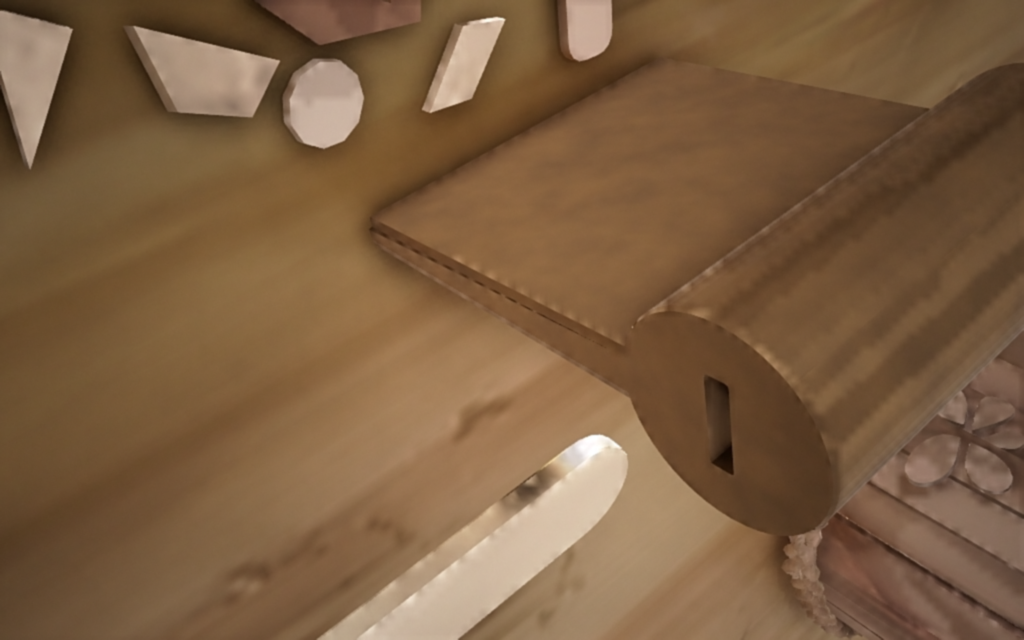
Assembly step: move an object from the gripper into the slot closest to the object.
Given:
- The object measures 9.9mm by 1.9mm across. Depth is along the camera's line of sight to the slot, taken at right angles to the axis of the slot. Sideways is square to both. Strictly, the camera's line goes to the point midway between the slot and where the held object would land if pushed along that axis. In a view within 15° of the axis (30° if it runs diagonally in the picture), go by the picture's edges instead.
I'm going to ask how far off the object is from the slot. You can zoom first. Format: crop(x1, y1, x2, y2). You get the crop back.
crop(330, 70, 900, 640)
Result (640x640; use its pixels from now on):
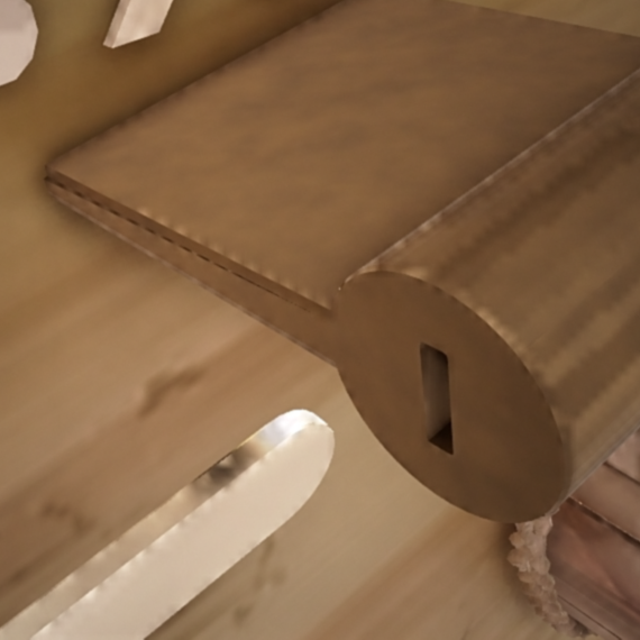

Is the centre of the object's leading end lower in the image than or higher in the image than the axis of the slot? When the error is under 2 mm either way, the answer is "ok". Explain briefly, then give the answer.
Leading end at (326, 435), slot at (436, 399)
Gap along the axis ≈ 10.7 mm
Pushed straight in, it lands at (425, 356)
Its miss has a component of 41.0 px toward the top of the picture
Scale that way ≈ 13.37 px/mm
Offset = 41.0 / 13.37 = 3.1 mm
Answer: higher

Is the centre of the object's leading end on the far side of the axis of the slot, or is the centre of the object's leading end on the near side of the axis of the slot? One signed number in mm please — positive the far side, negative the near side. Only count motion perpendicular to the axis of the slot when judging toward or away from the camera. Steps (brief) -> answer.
Leading end at (326, 435), slot at (436, 399)
Gap along the axis ≈ 10.7 mm
Pushed straight in, it lands at (425, 356)
Its miss has a component of 19.3 px to the near side
Scale that way ≈ 7.14 px/mm
Offset = 19.3 / 7.14 = 2.7 mm
Answer: -2.7

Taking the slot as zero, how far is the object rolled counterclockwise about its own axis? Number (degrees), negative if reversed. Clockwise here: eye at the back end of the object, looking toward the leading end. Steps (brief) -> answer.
Across its leading end, its midline runs from (317, 427) to (336, 443)
Matched to the slot, that would run from (317, 429) to (336, 441)
So it's rolled about 10° clockwise
Answer: -10

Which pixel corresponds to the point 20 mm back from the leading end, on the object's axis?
(103, 611)

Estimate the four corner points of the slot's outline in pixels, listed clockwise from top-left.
(419, 340), (447, 354), (453, 456), (427, 440)

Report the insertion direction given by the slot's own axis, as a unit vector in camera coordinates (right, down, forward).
[0.75, -0.49, 0.44]

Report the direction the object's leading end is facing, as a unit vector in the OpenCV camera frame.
[0.75, -0.50, 0.43]

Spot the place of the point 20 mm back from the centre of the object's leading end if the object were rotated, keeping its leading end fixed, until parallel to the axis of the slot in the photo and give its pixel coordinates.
(105, 612)
